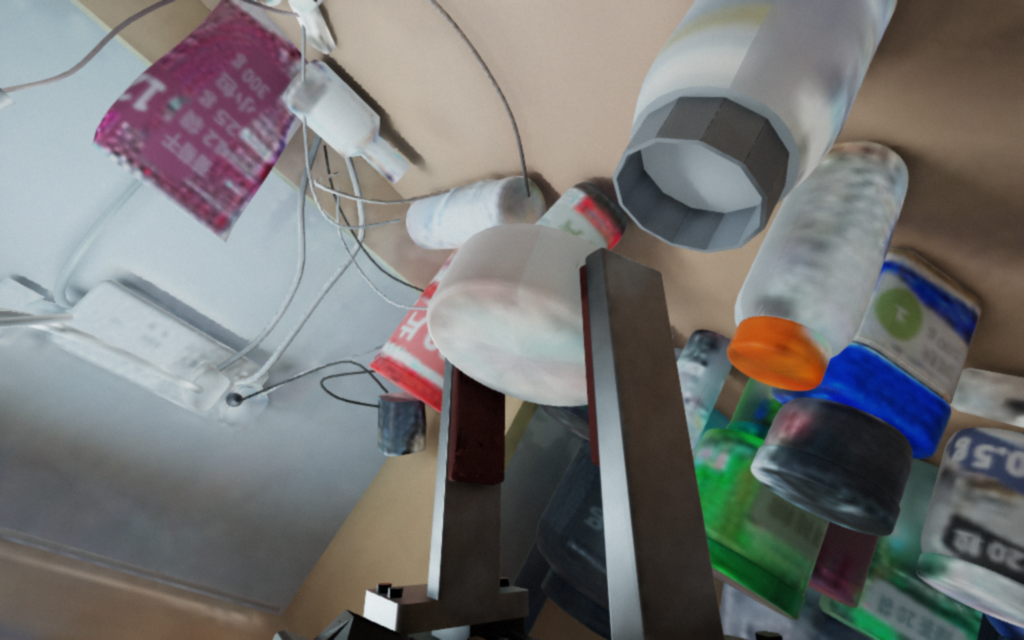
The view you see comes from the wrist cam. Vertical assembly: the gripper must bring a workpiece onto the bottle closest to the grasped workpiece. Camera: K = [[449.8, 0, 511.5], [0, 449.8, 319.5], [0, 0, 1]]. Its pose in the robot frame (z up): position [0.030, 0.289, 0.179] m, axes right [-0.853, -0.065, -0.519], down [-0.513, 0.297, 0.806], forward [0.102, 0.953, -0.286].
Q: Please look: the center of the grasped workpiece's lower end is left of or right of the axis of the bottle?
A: left
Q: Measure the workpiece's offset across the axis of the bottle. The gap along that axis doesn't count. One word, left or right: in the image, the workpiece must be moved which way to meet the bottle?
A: right
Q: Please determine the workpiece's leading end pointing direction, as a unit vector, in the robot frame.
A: [0.19, 0.29, -0.94]
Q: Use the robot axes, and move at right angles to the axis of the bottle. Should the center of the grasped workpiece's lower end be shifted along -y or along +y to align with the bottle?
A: -y
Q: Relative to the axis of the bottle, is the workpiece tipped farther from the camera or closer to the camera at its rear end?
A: closer
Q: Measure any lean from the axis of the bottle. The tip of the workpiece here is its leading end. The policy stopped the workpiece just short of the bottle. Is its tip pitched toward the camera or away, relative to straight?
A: Its tip is pitched away from the camera.
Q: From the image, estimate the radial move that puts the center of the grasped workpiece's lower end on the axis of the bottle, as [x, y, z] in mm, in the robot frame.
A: [-20.5, -2.1, 0.0]
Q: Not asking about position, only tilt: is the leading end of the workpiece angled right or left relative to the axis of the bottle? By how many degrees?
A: 11° left
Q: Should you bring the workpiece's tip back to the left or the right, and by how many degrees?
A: The right, 11°
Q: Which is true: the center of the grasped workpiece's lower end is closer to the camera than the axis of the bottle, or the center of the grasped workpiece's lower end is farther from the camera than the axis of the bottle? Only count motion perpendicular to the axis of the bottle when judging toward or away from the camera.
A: farther
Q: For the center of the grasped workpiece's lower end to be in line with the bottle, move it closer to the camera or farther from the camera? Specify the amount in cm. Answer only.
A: 0.18 cm closer
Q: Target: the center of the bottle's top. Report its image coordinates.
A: (683, 201)
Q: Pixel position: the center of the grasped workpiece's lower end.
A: (542, 295)
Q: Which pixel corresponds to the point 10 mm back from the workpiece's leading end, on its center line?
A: (532, 324)
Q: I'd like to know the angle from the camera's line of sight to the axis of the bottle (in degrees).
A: 51
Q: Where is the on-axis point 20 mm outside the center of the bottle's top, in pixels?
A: (654, 253)
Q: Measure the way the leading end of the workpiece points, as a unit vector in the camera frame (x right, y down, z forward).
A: [0.30, -0.77, 0.56]
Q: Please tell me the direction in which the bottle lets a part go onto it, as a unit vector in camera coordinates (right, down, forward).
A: [0.52, -0.81, 0.29]
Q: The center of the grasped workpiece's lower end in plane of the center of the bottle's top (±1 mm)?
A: no
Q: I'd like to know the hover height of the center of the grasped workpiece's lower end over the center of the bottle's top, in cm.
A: 4.71
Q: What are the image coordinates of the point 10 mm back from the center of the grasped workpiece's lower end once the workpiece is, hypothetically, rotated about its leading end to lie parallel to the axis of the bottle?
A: (523, 325)
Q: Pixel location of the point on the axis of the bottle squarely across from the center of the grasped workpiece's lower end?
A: (610, 332)
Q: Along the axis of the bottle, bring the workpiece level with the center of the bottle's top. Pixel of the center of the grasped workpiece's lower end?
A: (620, 172)
